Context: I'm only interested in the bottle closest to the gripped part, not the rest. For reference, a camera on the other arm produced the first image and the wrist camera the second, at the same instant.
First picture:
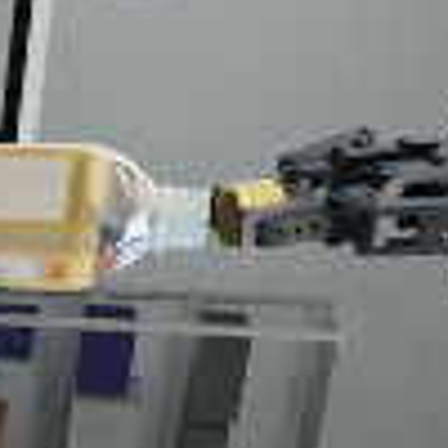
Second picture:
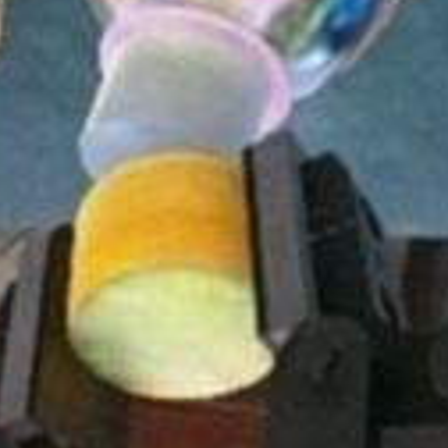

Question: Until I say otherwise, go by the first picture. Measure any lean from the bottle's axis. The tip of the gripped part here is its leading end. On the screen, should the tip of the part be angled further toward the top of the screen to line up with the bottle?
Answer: Yes
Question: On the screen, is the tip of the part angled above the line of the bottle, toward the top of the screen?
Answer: No
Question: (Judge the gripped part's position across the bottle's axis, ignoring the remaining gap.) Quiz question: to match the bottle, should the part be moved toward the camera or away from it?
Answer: Toward it
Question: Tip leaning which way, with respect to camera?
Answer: Toward the camera.
